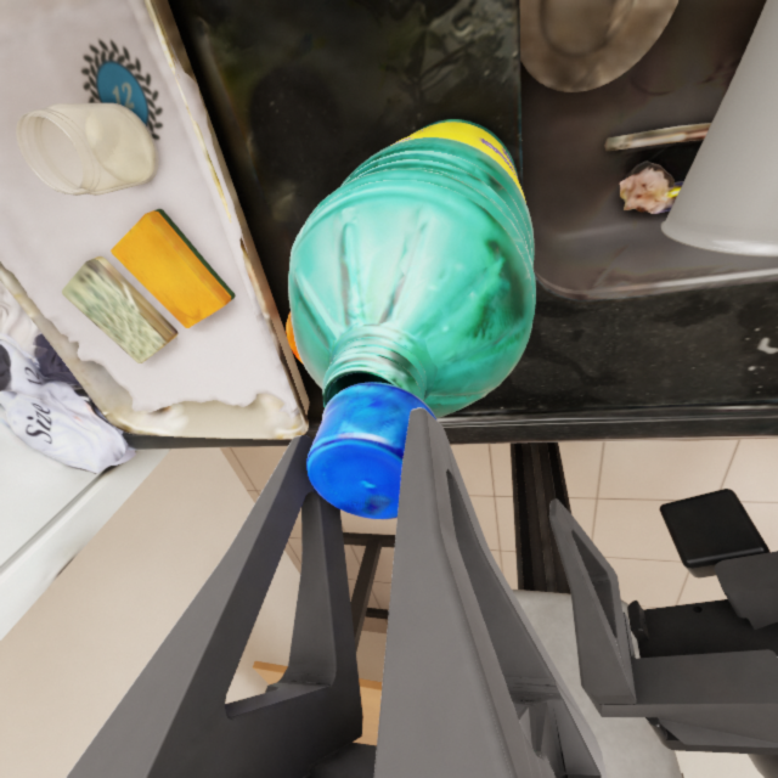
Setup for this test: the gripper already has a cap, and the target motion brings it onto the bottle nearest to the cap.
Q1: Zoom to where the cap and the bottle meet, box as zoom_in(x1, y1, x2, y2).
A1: zoom_in(240, 310, 470, 540)
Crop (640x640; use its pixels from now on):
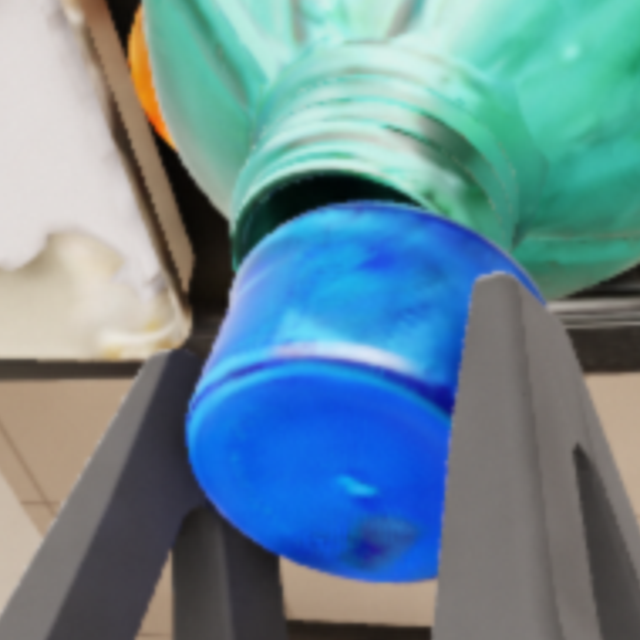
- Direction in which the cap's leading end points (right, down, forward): [0.19, -0.59, 0.78]
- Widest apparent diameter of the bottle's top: 260 px
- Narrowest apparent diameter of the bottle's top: 192 px
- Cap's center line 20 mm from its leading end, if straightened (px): (346, 480)
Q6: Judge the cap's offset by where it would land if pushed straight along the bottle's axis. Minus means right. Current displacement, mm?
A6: -6.0 mm
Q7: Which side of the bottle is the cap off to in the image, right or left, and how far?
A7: Right, 6.0 mm
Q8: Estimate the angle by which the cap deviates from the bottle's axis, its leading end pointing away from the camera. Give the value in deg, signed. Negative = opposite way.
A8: 0
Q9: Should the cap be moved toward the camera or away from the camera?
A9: toward the camera
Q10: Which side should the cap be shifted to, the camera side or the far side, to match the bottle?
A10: The camera side, 4.2 mm.
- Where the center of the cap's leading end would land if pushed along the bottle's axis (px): (397, 321)
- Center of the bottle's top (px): (353, 274)
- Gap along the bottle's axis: 1.7 mm
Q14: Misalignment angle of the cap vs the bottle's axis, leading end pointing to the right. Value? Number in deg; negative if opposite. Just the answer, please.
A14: -1
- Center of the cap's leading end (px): (393, 332)
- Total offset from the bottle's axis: 7.4 mm
